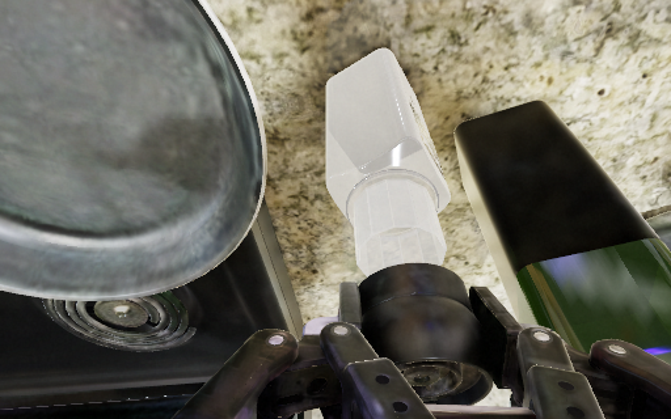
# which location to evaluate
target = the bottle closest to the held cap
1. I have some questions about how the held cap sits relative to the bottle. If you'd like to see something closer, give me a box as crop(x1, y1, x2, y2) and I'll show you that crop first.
crop(270, 150, 520, 400)
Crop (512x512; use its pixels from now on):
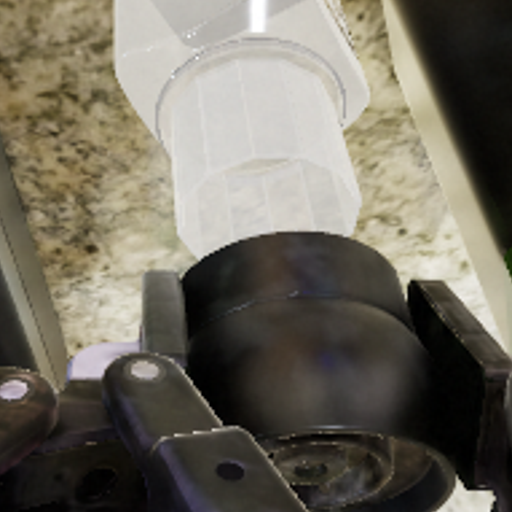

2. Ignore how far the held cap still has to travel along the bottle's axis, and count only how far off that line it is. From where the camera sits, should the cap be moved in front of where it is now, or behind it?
in front

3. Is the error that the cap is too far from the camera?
Yes

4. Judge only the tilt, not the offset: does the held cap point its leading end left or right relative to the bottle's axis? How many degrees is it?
right, 1°
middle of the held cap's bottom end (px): [284, 303]
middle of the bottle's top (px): [267, 217]
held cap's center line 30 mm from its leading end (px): [306, 444]
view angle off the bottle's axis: 50°
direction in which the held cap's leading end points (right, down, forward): [0.00, -0.68, 0.74]
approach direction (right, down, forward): [-0.02, -0.67, 0.74]
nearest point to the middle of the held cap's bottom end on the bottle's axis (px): [281, 297]
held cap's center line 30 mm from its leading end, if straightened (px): [309, 443]
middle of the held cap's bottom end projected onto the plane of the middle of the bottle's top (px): [269, 223]
